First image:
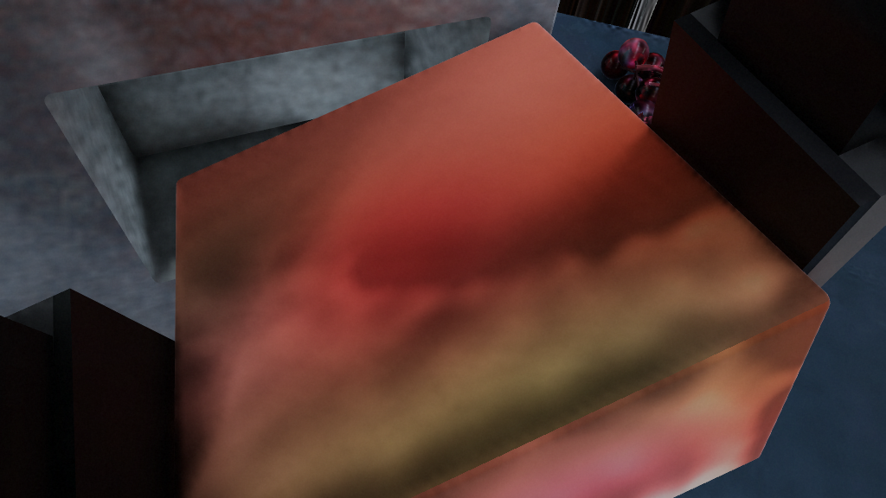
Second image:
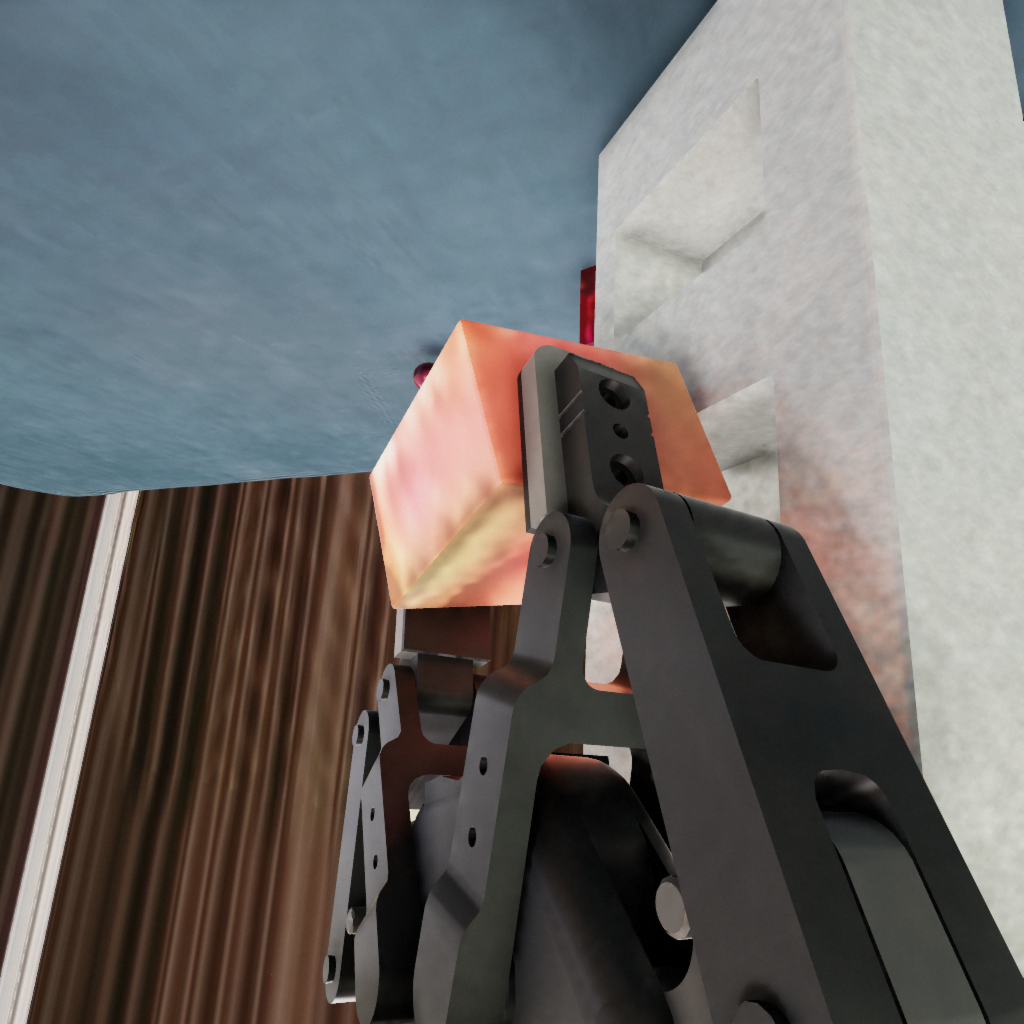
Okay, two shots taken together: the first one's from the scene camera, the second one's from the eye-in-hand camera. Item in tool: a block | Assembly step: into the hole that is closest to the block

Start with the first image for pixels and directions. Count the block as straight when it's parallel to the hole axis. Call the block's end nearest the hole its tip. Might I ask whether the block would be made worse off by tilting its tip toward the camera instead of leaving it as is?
No
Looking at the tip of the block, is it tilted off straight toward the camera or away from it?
Away
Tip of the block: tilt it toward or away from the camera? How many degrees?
Toward, 11°
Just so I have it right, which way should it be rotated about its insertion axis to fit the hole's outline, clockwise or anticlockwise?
Clockwise
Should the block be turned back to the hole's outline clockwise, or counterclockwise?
clockwise
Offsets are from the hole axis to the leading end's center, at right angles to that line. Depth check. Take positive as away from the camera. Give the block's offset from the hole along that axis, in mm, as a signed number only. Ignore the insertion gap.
+7.2
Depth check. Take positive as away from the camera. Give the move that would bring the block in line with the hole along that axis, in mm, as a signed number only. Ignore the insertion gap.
-7.2
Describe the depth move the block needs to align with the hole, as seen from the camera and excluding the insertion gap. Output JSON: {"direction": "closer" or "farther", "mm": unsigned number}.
{"direction": "closer", "mm": 7.2}
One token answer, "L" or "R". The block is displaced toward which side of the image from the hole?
R
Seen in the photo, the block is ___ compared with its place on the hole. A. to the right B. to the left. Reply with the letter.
A
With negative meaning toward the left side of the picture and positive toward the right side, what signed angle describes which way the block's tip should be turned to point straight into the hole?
-4°
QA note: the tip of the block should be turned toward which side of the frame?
Left
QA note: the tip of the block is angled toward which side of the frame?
Right
